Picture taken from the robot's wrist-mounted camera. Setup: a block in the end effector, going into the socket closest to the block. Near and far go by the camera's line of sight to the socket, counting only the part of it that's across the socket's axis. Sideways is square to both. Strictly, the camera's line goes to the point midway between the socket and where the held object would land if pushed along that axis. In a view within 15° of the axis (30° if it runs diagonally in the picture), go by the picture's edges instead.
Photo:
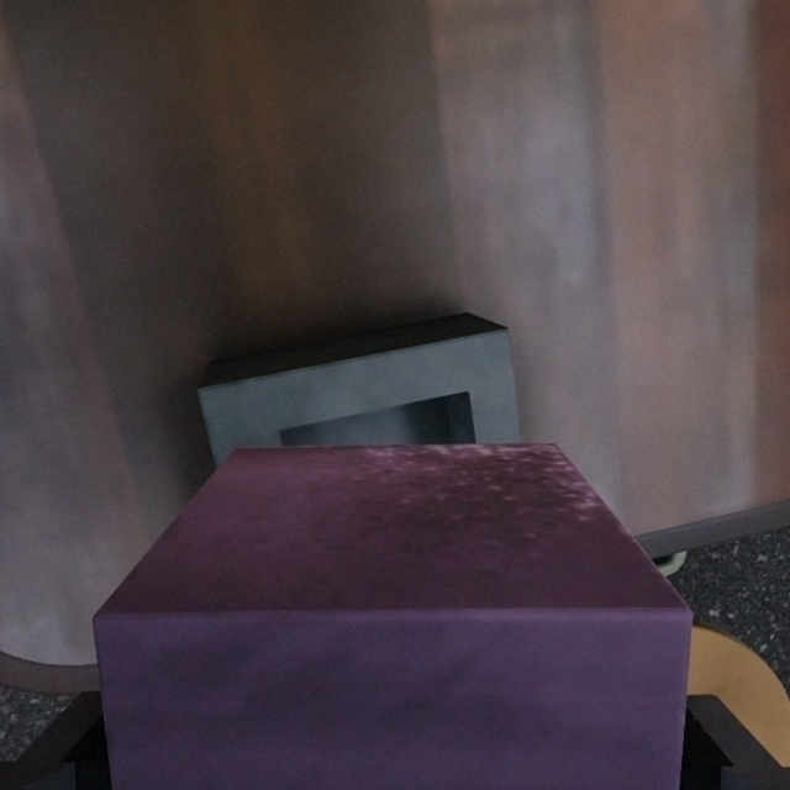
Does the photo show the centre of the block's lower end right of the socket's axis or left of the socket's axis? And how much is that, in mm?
5.3 mm left
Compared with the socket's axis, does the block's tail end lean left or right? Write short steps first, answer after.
Leading end at (397, 593)
30 mm back along its center line: (395, 721)
If it were straight, that would be at (444, 722)
The difference has a component of 45.2 px left
At about 8.65 px/mm, that's 45.2 / 8.65 = 5.2 mm
Its tail end leans asin(5.2 / 30) = 10° that way, so its leading end points right
So: Left
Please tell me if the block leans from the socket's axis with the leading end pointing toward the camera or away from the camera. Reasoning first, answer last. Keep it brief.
Leading end at (397, 593)
30 mm back along its center line: (395, 721)
If it were straight, that would be at (444, 722)
The difference has a component of 18.2 px toward the camera
At about 7.15 px/mm, that's 18.2 / 7.15 = 2.5 mm
Its tail end leans asin(2.5 / 30) = 5° that way, so its leading end points away from the camera
So: Away
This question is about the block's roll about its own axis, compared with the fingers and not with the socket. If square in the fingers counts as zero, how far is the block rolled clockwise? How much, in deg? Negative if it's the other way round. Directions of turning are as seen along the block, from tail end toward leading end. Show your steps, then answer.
Across its leading end, its midline runs from (244, 594) to (552, 592)
Square in the fingers, that would run from (244, 592) to (552, 594)
So it's rolled about 1° counterclockwise
So: -1
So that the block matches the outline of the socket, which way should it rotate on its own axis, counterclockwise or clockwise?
Counterclockwise
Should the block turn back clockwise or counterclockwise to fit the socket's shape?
counterclockwise
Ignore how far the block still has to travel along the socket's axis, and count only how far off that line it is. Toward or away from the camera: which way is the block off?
Toward the camera
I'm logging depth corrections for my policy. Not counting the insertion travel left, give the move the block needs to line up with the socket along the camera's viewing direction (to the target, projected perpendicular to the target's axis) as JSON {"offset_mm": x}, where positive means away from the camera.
{"offset_mm": 15.0}
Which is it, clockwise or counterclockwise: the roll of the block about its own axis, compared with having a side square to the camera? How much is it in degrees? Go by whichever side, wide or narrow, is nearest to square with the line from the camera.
2° counterclockwise
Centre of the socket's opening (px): (389, 502)
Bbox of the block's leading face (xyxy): [233, 441, 557, 730]
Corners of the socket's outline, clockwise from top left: (273, 430), (469, 390), (493, 567), (312, 611)
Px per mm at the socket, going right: 3.8
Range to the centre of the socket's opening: 17.9 cm
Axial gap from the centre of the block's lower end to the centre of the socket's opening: 67.0 mm
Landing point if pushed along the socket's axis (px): (349, 460)
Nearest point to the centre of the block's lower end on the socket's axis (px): (458, 654)
